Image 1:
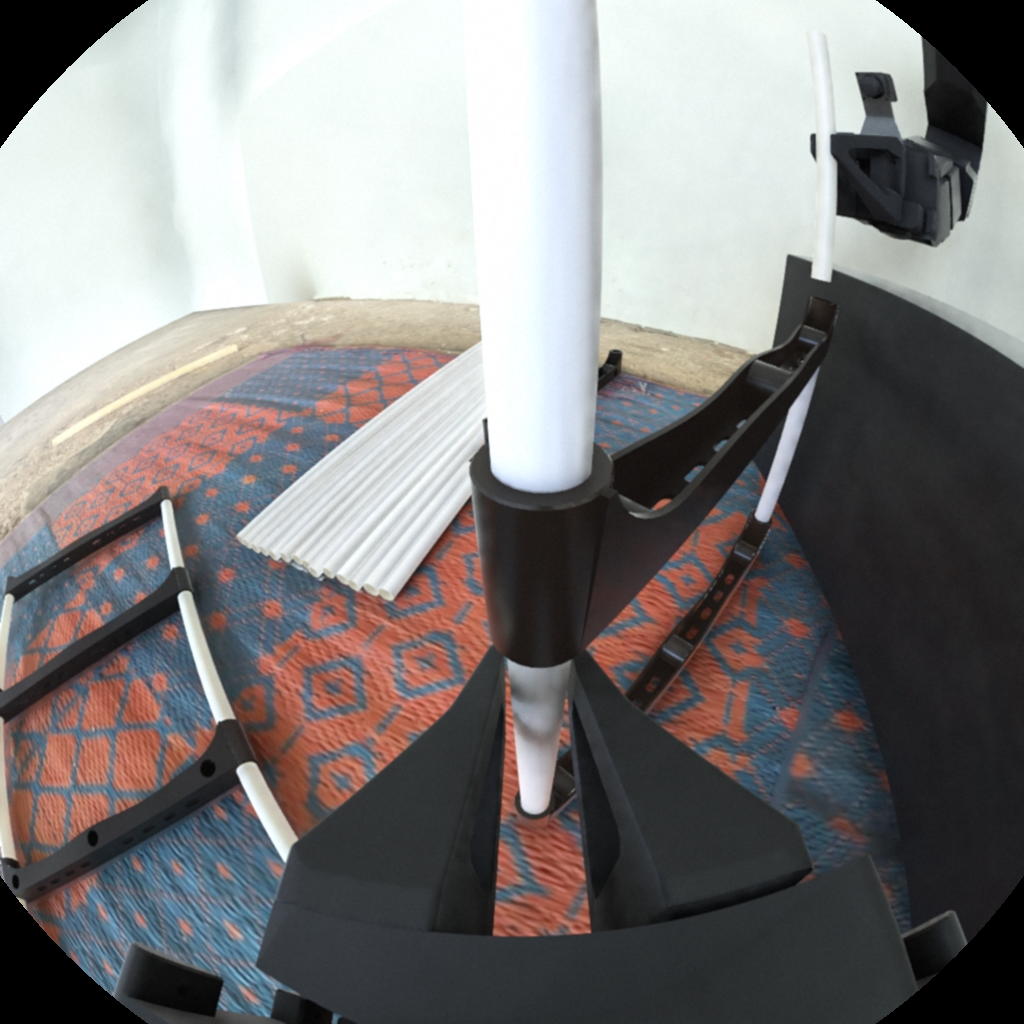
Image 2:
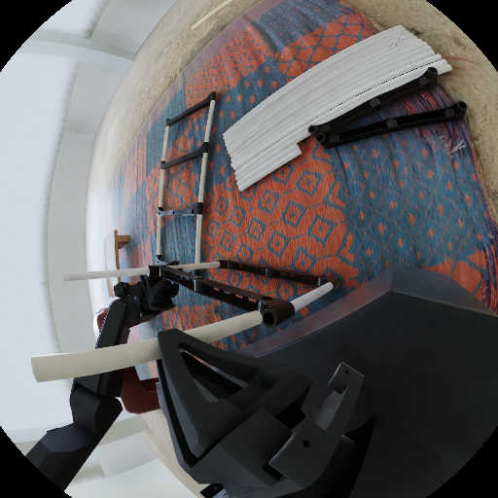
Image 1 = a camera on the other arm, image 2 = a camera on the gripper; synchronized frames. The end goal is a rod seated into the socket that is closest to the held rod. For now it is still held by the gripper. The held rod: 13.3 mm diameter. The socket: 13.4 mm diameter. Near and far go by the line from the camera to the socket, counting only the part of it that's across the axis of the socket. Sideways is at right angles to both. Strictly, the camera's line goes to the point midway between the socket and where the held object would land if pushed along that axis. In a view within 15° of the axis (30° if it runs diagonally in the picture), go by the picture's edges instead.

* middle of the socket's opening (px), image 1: (824, 300)
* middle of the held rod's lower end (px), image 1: (821, 279)
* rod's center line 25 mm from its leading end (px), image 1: (824, 242)
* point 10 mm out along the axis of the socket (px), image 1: (826, 286)
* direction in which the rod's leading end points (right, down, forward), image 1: [0.07, 0.80, 0.59]
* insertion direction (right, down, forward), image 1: [0.05, 0.77, 0.64]
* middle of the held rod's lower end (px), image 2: (256, 317)
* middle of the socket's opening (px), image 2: (268, 318)
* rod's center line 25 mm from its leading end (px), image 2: (238, 323)
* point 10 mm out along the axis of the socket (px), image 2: (262, 321)
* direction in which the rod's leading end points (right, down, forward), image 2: [0.63, 0.03, 0.78]
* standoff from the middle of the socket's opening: 14.0 mm
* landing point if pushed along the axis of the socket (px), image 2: (265, 313)
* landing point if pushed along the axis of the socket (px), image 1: (817, 299)

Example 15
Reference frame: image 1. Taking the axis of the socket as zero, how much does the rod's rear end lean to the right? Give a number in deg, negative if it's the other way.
-3

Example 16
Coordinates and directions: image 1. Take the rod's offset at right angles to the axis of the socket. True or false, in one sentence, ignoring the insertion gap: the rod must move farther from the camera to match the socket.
True, it must move farther from the camera.

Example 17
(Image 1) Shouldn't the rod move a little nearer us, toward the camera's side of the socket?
No

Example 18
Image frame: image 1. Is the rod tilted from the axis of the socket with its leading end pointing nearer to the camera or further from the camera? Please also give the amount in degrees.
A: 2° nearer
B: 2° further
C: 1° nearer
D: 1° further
A

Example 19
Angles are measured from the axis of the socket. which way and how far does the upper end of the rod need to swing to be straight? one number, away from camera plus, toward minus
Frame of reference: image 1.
-2°

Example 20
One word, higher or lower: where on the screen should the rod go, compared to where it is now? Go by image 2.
lower

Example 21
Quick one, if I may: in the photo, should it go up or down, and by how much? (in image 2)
Down, 6.1 mm
